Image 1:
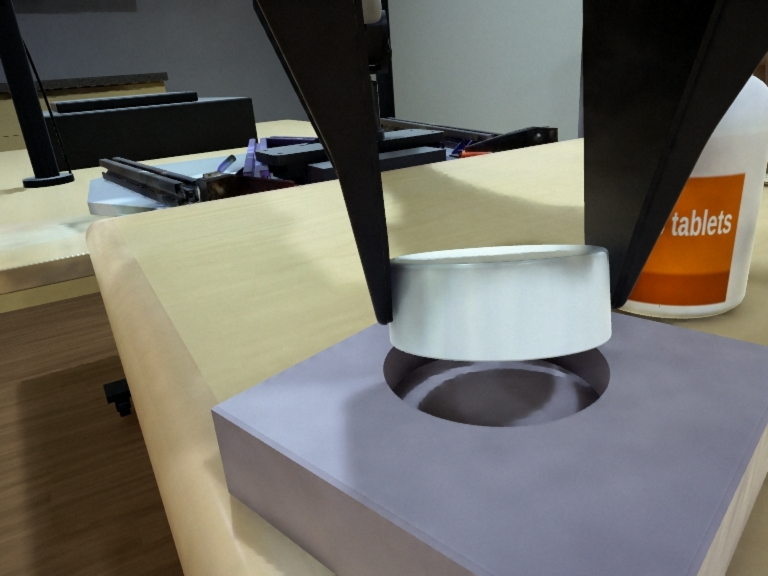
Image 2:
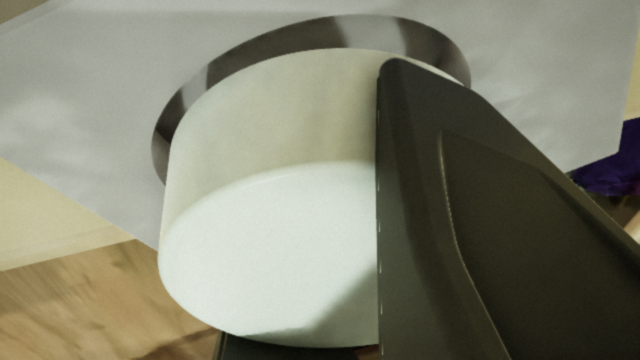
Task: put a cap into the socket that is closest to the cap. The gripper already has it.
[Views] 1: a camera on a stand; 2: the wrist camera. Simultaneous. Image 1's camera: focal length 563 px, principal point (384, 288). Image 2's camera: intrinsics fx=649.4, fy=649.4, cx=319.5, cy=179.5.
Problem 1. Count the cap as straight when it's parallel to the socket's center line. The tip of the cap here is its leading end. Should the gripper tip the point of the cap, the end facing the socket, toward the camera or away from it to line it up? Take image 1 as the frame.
Away from it
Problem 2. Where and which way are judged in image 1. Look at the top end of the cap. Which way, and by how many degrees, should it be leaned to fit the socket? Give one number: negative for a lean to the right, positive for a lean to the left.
-2°
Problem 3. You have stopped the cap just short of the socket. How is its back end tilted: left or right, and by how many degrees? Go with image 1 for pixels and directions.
Left, 2°
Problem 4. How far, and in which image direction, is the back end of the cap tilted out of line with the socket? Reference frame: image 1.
2° to the left
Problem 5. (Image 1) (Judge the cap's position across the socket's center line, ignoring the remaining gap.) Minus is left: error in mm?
0.9 mm
